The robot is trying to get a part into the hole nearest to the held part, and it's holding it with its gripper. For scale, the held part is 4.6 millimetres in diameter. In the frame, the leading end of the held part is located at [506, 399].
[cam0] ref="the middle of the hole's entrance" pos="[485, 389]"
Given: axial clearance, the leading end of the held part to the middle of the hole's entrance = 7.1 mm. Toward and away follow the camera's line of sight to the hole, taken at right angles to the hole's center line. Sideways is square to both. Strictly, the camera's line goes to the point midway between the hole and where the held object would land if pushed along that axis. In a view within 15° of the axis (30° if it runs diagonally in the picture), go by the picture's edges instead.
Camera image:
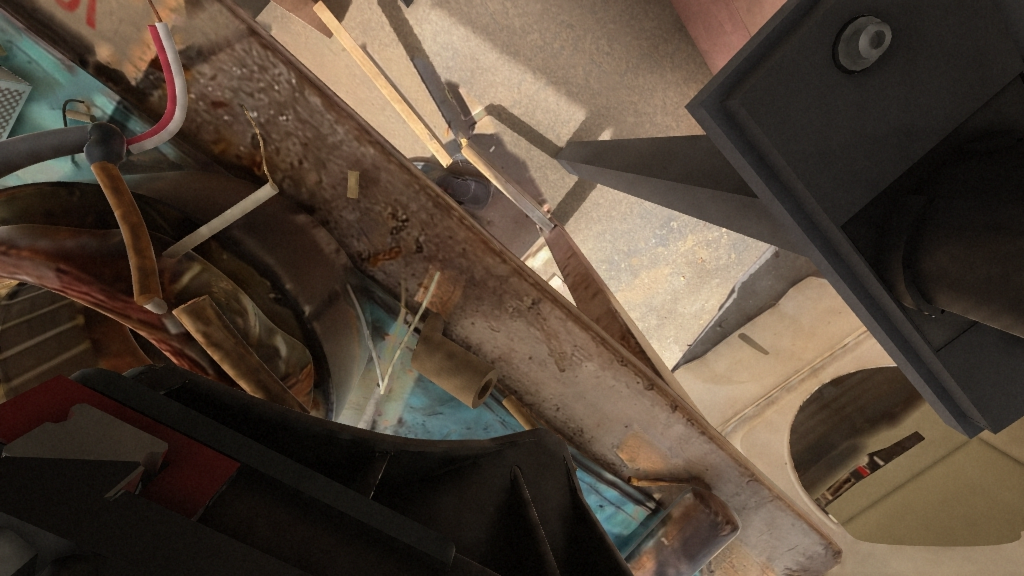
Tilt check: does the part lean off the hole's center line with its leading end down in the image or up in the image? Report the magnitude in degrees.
up, 15°
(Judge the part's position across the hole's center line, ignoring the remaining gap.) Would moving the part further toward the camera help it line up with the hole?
Yes
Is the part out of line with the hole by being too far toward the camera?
No
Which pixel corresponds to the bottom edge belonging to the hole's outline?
[478, 400]
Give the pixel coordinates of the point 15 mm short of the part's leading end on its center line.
[532, 428]
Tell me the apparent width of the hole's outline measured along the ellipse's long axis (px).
26 px
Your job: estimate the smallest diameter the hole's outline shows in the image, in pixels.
7 px
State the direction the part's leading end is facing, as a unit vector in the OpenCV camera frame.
[-0.66, -0.61, 0.43]
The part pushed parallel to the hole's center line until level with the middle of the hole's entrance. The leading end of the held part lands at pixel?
[492, 389]
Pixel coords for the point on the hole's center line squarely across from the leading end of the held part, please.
[500, 398]
